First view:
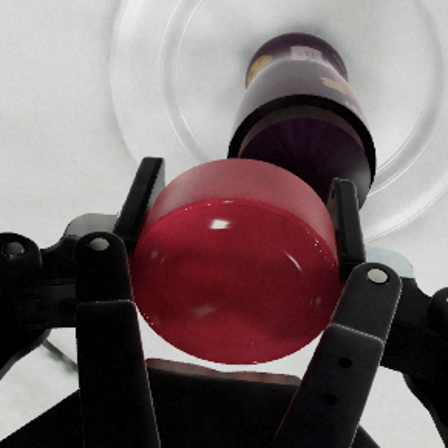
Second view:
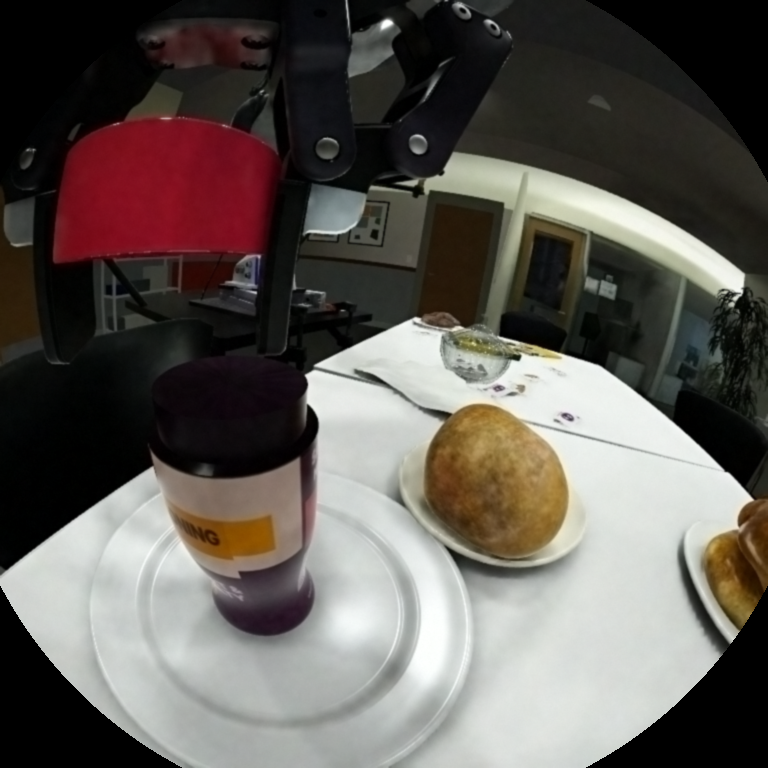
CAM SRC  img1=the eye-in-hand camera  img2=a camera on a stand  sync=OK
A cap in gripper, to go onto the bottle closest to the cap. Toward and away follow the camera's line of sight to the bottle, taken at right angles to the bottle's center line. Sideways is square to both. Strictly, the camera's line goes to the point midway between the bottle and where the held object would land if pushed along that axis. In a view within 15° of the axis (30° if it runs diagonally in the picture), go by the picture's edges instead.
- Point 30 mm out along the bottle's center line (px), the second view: (232, 260)
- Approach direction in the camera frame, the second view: [-0.15, 0.92, 0.35]
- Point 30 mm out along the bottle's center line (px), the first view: (305, 232)
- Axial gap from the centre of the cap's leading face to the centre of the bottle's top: 31.6 mm
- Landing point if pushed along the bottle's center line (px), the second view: (164, 389)
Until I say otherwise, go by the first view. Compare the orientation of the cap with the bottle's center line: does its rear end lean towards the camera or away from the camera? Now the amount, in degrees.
0°
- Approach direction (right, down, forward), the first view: [0.07, -0.37, 0.93]
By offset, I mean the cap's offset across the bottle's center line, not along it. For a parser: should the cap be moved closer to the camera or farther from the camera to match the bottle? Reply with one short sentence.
It should be moved closer to the camera.
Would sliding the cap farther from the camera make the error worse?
Yes
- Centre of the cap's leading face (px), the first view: (239, 243)
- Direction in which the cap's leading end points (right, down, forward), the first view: [0.07, -0.37, 0.92]
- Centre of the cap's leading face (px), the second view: (160, 253)
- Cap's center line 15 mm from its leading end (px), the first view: (235, 276)
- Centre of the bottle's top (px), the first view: (302, 181)
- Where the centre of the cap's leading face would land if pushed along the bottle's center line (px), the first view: (246, 188)
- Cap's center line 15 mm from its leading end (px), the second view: (168, 187)
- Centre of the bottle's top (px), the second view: (229, 379)
